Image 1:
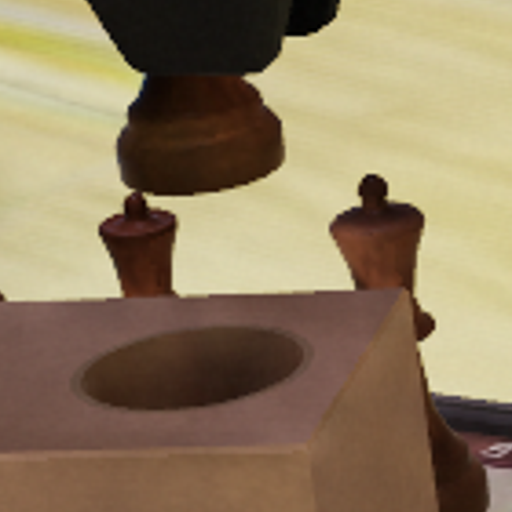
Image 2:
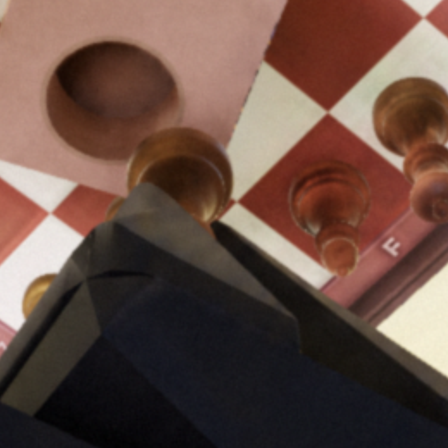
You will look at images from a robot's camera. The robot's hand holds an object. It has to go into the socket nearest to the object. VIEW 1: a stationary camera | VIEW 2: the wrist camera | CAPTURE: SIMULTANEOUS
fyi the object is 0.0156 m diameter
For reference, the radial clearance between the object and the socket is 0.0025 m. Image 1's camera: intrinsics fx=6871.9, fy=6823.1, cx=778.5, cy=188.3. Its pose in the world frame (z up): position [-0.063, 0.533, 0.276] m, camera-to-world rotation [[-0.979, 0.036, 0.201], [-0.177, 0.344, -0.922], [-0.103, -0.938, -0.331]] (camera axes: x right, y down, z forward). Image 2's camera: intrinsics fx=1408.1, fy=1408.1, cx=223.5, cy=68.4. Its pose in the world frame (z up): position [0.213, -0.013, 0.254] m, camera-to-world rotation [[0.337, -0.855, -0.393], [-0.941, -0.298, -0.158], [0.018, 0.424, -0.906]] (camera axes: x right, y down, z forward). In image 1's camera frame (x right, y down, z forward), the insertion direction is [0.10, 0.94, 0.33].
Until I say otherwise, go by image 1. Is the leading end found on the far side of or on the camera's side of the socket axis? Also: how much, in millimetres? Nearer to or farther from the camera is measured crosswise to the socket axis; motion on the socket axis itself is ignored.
11 mm to the far side

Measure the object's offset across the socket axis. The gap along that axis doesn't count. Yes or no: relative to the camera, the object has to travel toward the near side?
Yes

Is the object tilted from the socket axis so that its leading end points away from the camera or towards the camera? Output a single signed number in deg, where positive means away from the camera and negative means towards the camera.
-1.1
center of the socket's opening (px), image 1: (192, 368)
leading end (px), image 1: (203, 170)
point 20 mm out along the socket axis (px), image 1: (163, 165)
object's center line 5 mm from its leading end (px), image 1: (196, 119)
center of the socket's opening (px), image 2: (112, 102)
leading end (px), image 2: (179, 172)
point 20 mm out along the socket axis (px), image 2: (104, 164)
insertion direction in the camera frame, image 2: [-0.02, -0.42, 0.91]
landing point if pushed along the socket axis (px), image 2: (180, 124)
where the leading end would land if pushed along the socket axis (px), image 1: (225, 324)

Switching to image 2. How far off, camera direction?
3 mm too far from the camera.

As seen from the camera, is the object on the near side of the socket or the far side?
far
